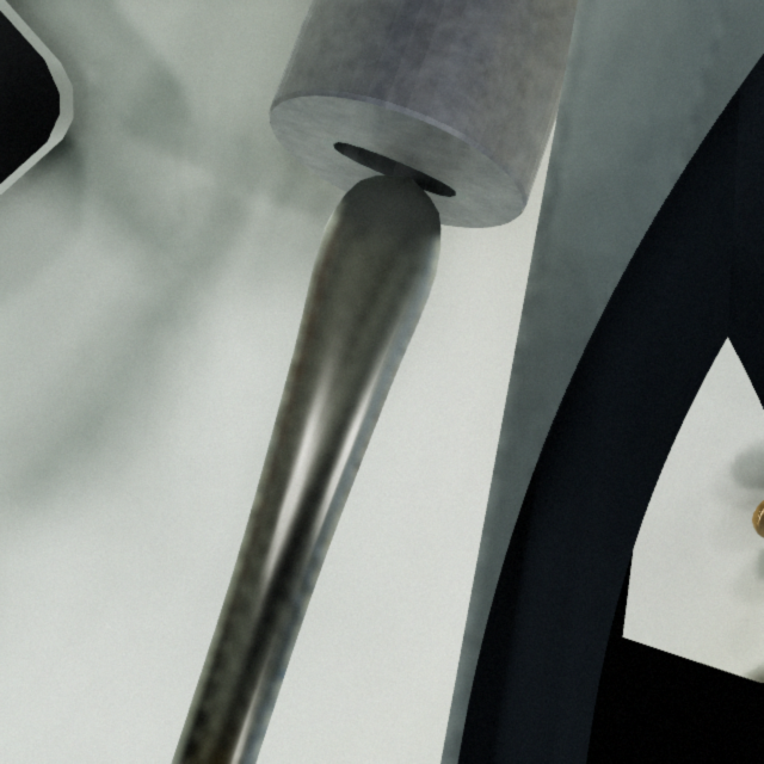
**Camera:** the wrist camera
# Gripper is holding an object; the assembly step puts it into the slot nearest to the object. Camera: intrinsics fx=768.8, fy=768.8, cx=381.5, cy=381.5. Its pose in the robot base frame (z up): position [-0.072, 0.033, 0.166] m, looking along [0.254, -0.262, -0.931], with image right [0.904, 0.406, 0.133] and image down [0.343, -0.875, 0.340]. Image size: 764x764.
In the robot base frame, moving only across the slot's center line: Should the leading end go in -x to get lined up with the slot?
Yes
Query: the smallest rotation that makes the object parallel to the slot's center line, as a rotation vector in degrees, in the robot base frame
[13, 0, 0]
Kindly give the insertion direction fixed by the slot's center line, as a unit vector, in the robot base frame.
[0.00, 0.93, -0.36]
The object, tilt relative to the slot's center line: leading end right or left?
Left
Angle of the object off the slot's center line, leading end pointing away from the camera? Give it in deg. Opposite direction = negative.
12.6
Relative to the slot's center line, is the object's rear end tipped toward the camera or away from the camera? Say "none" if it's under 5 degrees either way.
Toward
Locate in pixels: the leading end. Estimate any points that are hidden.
(403, 182)
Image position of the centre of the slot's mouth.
(395, 170)
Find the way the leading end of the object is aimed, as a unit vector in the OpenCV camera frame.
[0.27, -0.91, 0.30]
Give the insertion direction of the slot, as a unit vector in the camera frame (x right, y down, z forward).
[0.33, -0.94, 0.09]
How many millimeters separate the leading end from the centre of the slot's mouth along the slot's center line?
1.3 mm
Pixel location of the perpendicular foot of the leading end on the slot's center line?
(392, 178)
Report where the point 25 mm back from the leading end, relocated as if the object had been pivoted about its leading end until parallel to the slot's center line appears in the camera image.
(345, 343)
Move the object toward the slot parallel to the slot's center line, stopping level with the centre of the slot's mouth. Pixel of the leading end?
(406, 174)
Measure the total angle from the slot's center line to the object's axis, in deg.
12.8
